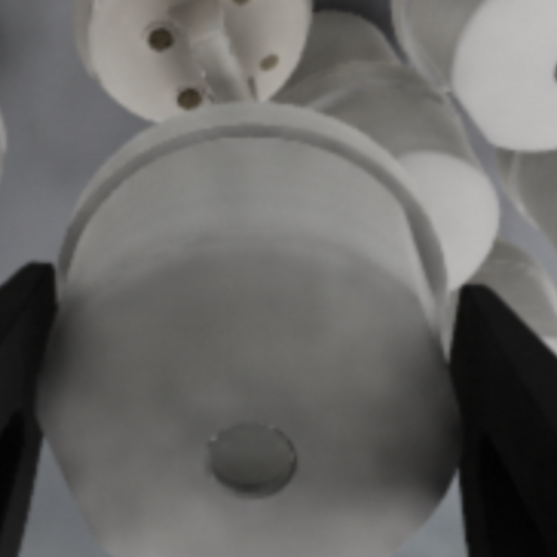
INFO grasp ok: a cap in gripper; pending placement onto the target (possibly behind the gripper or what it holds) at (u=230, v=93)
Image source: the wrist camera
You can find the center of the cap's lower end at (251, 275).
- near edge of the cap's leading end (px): (210, 103)
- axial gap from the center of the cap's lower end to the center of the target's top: 41 mm
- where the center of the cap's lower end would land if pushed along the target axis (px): (205, 96)

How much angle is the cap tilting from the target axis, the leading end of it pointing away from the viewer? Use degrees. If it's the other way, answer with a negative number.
14.8

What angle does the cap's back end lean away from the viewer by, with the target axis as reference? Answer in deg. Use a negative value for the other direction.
-14.8

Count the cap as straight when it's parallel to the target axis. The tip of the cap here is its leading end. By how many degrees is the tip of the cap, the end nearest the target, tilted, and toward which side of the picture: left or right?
8.4° to the right

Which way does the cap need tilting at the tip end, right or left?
Left

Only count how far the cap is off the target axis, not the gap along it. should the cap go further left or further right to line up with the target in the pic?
further right

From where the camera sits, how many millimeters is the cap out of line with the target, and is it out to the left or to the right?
4 mm, to the left
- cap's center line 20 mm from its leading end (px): (251, 381)
